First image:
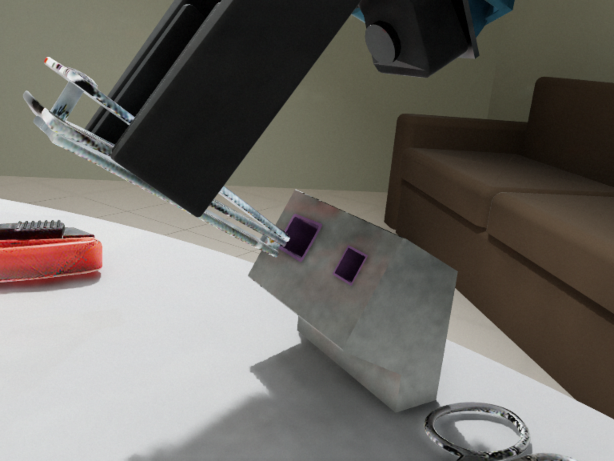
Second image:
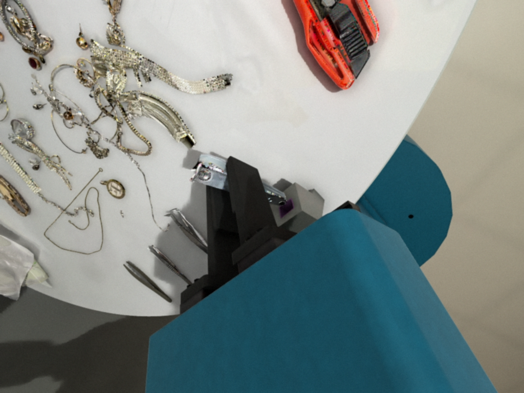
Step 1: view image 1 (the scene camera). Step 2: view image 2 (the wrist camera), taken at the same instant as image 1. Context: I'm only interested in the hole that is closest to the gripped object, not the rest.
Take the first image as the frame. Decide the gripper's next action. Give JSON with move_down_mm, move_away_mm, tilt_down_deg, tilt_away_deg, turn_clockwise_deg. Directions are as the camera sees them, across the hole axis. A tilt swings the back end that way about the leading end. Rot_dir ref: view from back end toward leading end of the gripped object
{"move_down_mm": -4.6, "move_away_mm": -1.8, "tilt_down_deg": 4, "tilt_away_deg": 4, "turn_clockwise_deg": -4}
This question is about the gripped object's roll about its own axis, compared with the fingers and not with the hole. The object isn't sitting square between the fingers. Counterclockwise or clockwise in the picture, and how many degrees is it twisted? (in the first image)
Clockwise, 5°
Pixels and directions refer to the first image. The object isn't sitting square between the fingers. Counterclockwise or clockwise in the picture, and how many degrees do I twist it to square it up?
Counterclockwise, 5°
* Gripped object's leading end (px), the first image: (281, 245)
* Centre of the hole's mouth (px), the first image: (298, 235)
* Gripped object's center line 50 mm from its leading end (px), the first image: (141, 157)
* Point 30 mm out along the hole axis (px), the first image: (215, 191)
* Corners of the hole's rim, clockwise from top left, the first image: (295, 214), (319, 226), (301, 259), (278, 245)
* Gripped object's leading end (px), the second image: (284, 201)
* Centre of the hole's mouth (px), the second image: (286, 208)
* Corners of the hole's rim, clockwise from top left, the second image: (279, 207), (291, 198), (293, 208), (281, 217)
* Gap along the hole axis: 2 mm
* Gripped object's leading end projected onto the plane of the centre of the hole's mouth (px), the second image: (286, 202)
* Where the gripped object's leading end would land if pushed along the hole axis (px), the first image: (287, 248)
